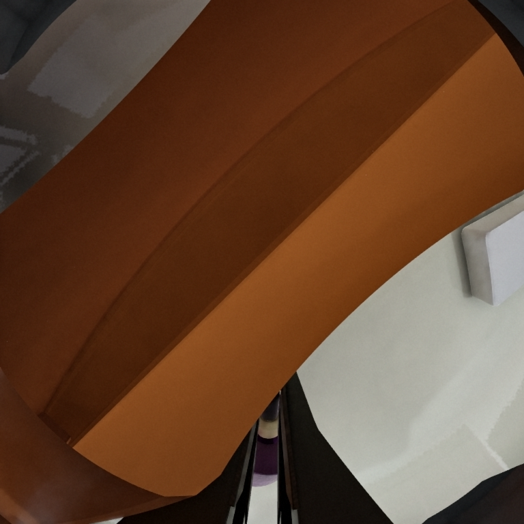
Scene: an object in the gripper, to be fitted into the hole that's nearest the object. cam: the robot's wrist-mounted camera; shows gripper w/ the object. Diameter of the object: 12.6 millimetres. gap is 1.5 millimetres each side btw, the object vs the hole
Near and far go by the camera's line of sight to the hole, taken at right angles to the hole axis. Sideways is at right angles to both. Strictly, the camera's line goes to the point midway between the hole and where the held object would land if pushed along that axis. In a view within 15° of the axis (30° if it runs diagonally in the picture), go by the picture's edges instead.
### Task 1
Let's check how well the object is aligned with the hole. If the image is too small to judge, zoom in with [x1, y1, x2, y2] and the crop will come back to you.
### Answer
[230, 370, 330, 470]
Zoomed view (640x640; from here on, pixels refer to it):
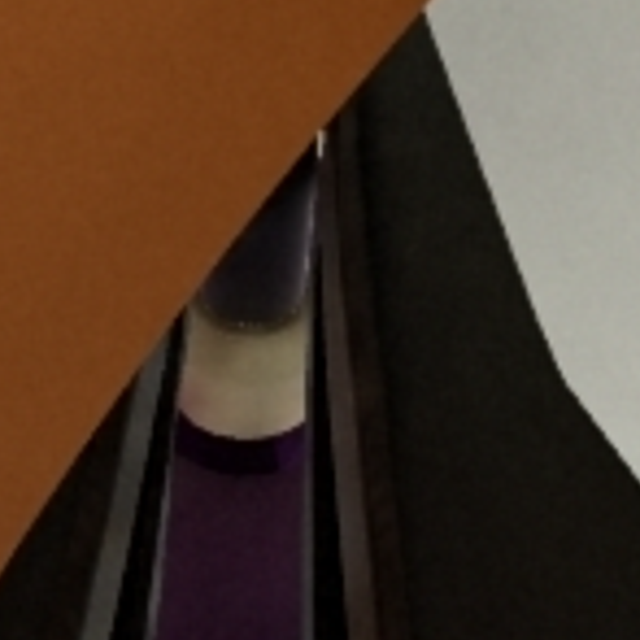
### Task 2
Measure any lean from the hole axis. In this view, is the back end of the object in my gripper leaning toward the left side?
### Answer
Yes
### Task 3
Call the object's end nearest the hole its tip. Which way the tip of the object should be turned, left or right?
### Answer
It should be turned to the left.
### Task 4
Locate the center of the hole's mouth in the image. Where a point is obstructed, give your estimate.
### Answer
(240,387)
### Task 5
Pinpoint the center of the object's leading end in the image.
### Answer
(246,375)
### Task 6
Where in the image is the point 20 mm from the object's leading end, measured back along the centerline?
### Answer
(253,253)
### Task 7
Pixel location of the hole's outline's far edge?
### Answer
(285,313)
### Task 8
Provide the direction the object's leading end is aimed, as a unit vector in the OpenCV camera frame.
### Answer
[-0.01, 0.89, 0.46]
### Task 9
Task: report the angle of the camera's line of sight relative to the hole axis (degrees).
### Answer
24 deg
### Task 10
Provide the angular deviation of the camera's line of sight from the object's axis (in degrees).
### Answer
26 deg
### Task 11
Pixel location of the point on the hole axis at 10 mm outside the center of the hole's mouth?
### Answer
(267,342)
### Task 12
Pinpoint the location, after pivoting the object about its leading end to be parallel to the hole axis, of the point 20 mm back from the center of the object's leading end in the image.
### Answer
(306,275)
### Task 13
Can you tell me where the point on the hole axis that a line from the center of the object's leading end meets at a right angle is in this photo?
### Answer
(248,374)
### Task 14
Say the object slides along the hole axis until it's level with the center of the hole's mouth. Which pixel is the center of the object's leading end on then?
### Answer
(238,388)
